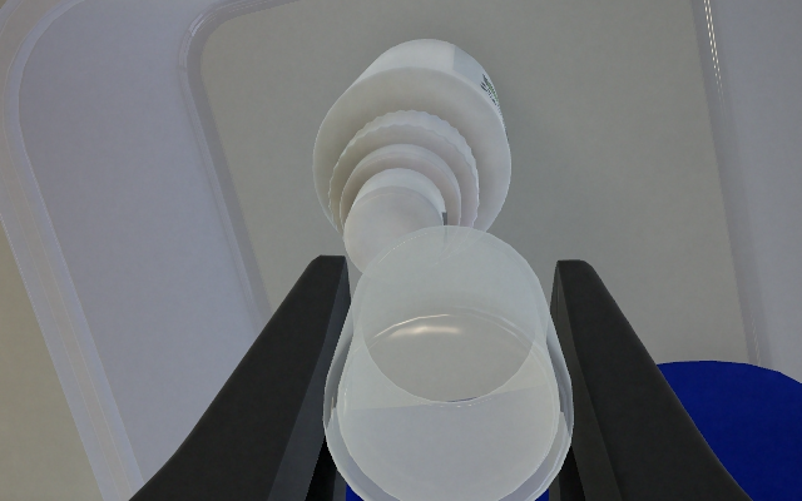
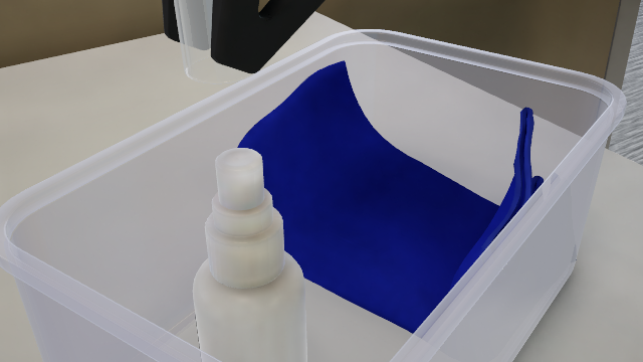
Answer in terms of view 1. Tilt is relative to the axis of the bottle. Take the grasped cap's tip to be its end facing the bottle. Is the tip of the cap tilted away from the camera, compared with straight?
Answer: Yes

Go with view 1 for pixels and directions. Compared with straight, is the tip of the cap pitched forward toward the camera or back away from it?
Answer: The tip is pitched back away from the camera.

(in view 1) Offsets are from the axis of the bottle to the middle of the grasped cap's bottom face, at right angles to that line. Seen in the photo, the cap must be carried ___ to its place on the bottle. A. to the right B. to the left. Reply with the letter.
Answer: B

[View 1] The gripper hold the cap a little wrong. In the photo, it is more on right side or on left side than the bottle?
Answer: Right side

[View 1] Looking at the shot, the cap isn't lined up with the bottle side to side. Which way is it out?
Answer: Right

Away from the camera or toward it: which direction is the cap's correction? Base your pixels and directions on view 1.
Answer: Toward the camera.

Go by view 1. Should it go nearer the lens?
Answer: Yes
